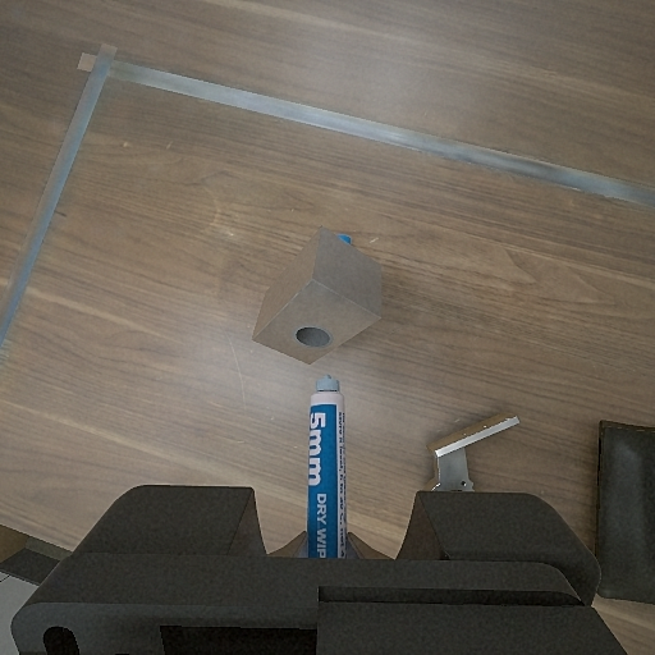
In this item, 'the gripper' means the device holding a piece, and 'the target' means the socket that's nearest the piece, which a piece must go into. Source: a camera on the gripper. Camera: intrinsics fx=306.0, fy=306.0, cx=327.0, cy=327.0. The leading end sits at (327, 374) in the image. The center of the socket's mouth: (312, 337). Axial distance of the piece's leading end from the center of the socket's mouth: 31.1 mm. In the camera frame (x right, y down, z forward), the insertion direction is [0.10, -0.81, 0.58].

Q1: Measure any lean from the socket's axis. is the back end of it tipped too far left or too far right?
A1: right
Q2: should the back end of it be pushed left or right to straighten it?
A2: left
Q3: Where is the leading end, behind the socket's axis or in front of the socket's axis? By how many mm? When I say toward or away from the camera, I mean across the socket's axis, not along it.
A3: 13 mm in front
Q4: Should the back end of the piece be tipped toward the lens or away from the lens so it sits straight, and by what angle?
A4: Toward the lens, 10°
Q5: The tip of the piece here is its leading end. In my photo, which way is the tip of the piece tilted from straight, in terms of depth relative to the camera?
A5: Toward the camera
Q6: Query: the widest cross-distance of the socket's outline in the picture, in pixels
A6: 34
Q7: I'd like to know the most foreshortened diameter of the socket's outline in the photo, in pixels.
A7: 19
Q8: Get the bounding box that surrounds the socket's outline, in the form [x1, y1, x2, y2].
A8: [295, 327, 329, 346]
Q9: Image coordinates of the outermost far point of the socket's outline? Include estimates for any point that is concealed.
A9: (311, 346)
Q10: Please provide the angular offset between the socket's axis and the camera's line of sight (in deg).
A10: 56
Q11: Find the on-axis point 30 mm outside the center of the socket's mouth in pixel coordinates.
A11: (305, 380)
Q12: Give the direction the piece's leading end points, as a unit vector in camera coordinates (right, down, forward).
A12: [0.00, -0.90, 0.43]
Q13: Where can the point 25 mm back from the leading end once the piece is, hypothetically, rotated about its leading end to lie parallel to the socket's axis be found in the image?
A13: (322, 419)
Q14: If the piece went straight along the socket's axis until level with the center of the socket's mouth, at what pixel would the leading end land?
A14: (333, 327)
